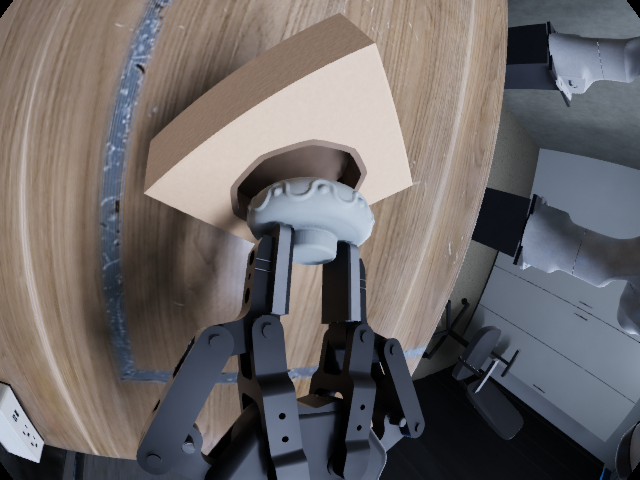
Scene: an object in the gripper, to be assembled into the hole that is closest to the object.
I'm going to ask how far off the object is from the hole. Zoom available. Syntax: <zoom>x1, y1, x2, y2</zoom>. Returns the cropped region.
<zoom>190, 100, 410, 320</zoom>
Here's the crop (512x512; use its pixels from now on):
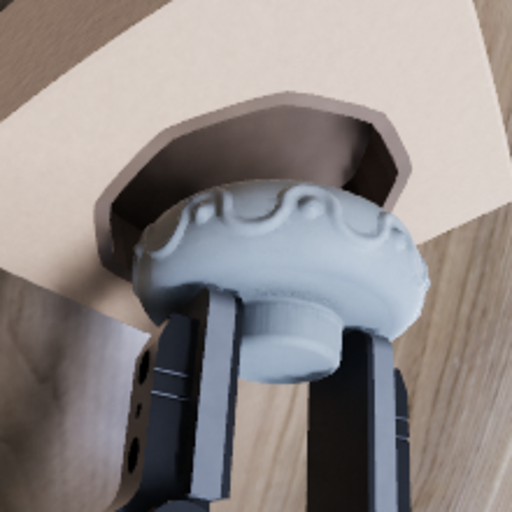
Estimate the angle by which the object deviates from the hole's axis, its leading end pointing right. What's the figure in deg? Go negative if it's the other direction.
18
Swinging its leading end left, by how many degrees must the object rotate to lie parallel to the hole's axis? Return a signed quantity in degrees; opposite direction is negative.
18
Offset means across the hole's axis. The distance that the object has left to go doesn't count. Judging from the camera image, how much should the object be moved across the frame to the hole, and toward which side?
3 mm toward the left
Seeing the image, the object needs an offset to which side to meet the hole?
The left
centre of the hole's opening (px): (256, 214)
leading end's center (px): (280, 251)
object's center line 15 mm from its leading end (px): (278, 314)
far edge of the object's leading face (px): (296, 307)
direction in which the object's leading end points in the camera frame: [0.02, -0.91, 0.40]
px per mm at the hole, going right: 4.5
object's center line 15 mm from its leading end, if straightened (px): (300, 311)
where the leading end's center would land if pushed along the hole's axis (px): (268, 214)
